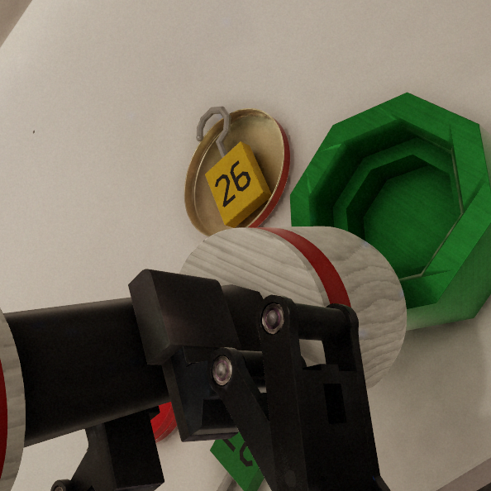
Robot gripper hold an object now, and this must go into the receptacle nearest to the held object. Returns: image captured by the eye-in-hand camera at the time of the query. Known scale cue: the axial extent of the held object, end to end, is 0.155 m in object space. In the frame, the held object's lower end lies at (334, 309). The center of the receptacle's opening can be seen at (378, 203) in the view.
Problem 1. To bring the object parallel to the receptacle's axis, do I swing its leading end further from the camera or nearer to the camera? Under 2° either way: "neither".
nearer
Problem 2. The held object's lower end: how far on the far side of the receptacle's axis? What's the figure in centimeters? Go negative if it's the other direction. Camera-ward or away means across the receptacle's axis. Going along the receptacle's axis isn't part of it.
-1.20
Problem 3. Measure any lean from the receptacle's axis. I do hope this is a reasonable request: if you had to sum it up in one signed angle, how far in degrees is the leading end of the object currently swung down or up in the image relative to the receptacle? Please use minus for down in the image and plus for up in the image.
+14°
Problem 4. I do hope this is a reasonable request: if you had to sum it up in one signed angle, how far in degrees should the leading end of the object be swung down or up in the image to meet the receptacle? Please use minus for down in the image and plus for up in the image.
-14°
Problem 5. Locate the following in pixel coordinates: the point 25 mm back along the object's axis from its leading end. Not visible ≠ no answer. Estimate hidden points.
(288, 319)
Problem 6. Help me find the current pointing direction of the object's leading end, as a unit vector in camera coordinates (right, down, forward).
[0.63, -0.01, 0.78]
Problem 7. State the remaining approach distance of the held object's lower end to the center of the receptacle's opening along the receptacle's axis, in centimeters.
1.54 cm
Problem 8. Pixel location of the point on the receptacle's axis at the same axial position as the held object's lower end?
(353, 189)
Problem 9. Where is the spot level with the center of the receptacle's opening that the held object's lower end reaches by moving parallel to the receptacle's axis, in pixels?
(361, 317)
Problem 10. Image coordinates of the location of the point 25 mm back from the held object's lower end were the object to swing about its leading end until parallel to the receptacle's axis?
(284, 294)
